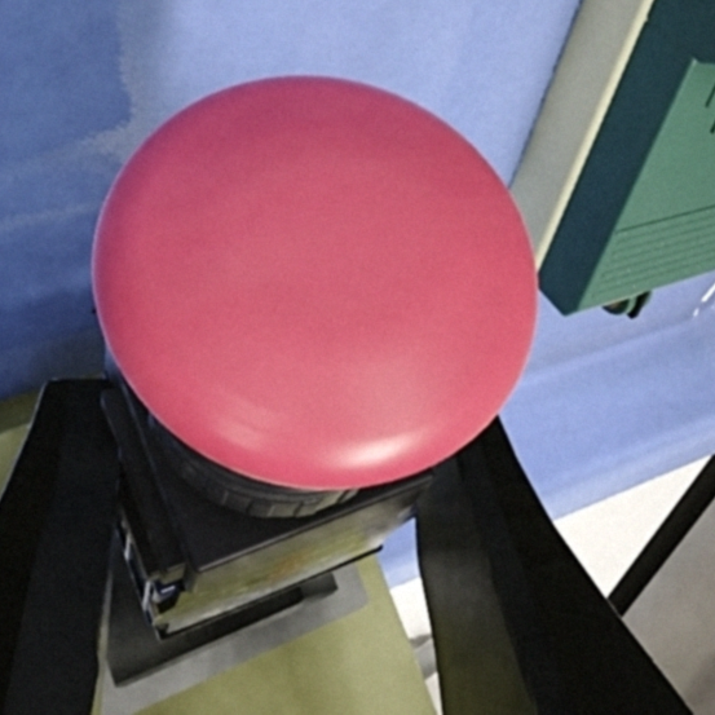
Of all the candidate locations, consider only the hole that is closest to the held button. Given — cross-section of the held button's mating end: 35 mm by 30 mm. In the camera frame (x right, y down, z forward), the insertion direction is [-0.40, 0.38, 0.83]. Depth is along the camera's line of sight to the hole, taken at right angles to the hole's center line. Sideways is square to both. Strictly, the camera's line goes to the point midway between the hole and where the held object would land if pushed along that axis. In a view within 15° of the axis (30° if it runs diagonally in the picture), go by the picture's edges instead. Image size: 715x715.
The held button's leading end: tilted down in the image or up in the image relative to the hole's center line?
Down

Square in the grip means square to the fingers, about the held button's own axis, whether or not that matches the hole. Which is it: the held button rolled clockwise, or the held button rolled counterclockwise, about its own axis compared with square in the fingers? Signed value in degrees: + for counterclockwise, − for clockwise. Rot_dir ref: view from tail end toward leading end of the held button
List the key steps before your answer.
Across its leading end, its midline runs from x=123, y=538 to x=339, y=456
Square in the fingers, that would run from x=117, y=495 to x=349, y=495
So it's rolled about 21° counterclockwise
Answer: 21

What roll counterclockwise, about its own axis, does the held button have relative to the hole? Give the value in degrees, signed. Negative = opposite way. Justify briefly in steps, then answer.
Across its leading end, its midline runs from x=123, y=538 to x=339, y=456
Matched to the hole, that would run from x=124, y=540 to x=338, y=454
So it's rolled about 1° clockwise
Answer: -1

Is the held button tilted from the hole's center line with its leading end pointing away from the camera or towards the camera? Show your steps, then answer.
Leading end at x=235, y=495
50 mm back along its center line: x=284, y=365
If it were straight, that would be at x=386, y=412
The difference has a component of 62.7 px towards the camera
At about 8.31 px/mm, that's 62.7 / 8.31 = 7.5 mm
Its tail end leans asin(7.5 / 50) = 9° that way, so its leading end points away from the camera
Answer: Away

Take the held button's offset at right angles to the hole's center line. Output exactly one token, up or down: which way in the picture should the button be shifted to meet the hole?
down

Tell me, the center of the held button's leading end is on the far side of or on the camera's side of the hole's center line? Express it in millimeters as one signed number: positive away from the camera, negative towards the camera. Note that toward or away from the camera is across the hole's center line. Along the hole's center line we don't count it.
2.8

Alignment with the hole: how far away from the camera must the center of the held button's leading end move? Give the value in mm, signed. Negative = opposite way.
-2.8

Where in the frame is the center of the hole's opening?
x=197, y=533

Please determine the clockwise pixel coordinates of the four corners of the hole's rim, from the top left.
x=45, y=471, x=266, y=397, x=339, y=591, x=116, y=690

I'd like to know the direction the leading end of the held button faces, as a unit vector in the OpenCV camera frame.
[-0.18, 0.48, 0.86]

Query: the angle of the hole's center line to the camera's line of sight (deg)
19°

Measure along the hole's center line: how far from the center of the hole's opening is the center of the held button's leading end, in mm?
13.5 mm

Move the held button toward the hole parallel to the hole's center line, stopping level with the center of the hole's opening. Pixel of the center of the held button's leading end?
x=206, y=511

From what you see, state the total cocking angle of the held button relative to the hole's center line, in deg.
14°
